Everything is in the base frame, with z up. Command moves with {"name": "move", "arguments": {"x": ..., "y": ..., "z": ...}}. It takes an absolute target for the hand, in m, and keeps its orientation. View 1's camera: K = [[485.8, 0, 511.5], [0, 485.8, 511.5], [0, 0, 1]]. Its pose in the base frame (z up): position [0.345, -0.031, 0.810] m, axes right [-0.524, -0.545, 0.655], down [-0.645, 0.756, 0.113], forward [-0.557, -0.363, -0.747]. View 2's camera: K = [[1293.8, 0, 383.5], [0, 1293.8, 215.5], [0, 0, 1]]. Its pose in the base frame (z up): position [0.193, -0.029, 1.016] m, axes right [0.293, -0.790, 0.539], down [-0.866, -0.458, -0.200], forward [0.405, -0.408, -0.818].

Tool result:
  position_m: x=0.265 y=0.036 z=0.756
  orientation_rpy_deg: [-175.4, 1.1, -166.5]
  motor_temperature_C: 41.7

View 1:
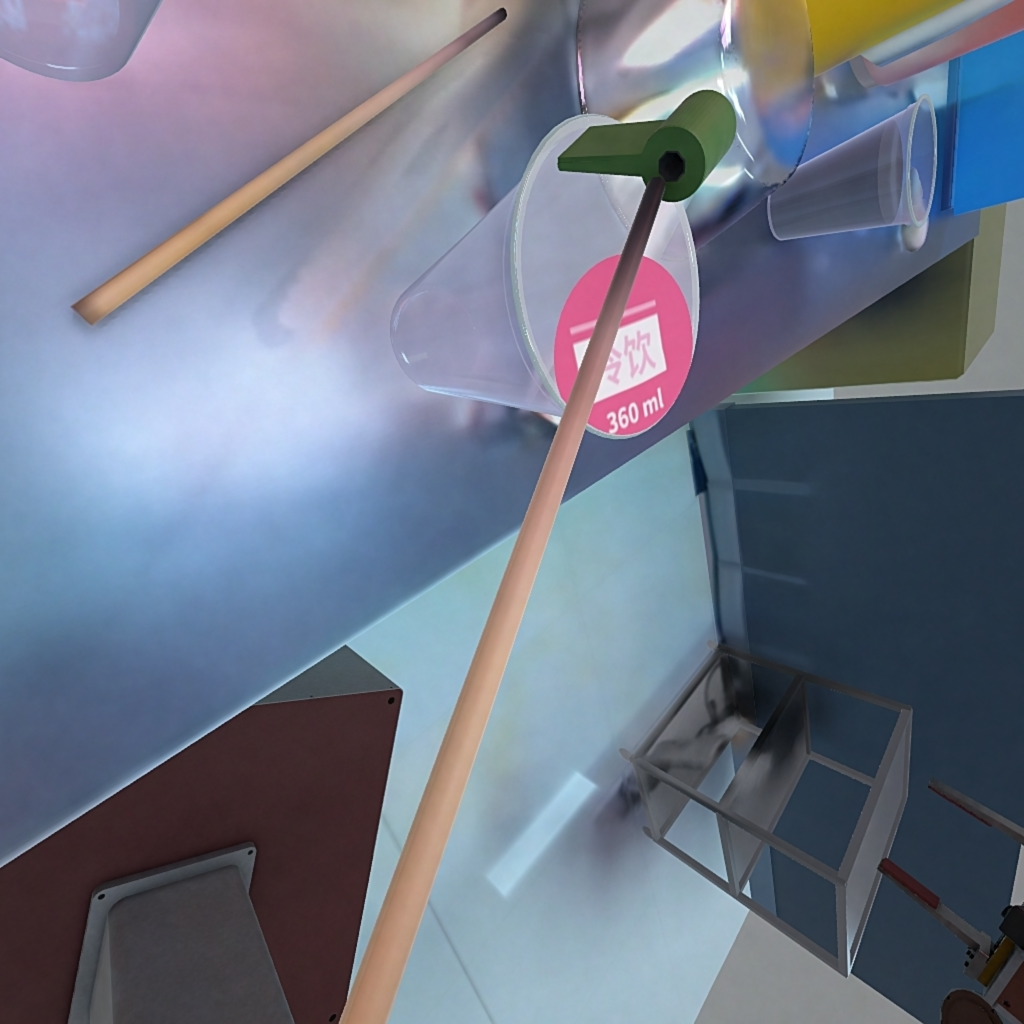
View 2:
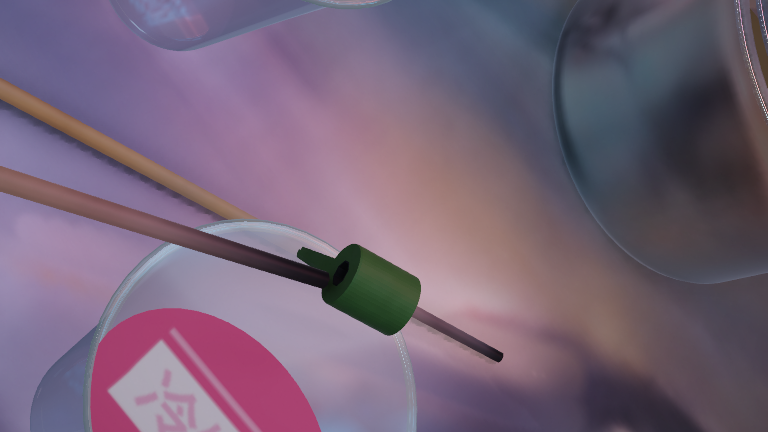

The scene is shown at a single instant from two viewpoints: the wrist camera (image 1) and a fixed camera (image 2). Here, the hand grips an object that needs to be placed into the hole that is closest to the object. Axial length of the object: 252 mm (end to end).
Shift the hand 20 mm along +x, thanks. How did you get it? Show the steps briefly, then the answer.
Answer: Now at x=0.265 y=0.036 z=0.756
Move by x=0.020 y=0.000 z=0.000
x: 0.265 + 0.020 = 0.285
y: 0.036 + 0.000 = 0.036
z: 0.756 + 0.000 = 0.756
Answer: {"name": "move", "arguments": {"x": 0.285, "y": 0.036, "z": 0.756}}
